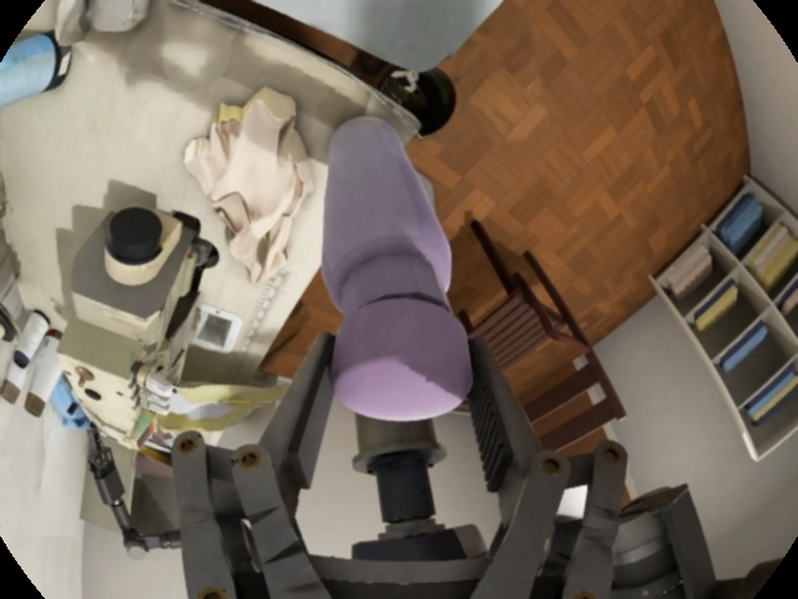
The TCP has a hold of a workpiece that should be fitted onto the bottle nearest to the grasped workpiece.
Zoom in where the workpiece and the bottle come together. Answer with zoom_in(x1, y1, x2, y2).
zoom_in(320, 240, 540, 460)
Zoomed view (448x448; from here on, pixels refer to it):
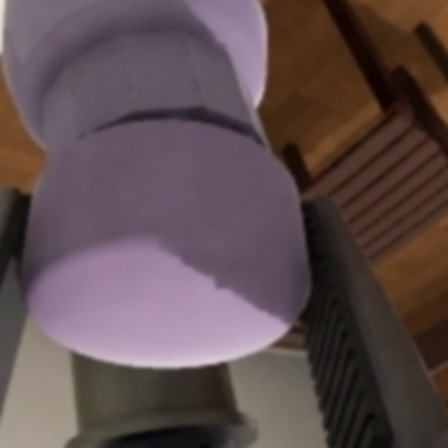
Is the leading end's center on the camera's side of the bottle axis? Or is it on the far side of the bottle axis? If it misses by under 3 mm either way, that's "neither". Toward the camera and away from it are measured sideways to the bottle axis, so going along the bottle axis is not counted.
neither
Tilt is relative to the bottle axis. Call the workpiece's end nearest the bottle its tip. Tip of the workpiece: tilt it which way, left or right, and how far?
9° to the left
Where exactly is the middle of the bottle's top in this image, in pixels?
(161, 187)
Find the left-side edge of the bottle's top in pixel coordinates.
(49, 208)
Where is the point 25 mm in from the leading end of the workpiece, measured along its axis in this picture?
(164, 312)
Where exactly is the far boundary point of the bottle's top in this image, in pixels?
(172, 246)
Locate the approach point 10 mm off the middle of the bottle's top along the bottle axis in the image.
(168, 225)
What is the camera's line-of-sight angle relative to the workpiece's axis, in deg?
55°
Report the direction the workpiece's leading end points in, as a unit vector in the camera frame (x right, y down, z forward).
[0.01, -0.73, 0.68]
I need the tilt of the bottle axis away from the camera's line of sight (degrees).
53°
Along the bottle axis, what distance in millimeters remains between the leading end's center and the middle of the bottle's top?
5.0 mm
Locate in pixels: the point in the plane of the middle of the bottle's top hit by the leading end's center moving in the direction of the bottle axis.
(161, 188)
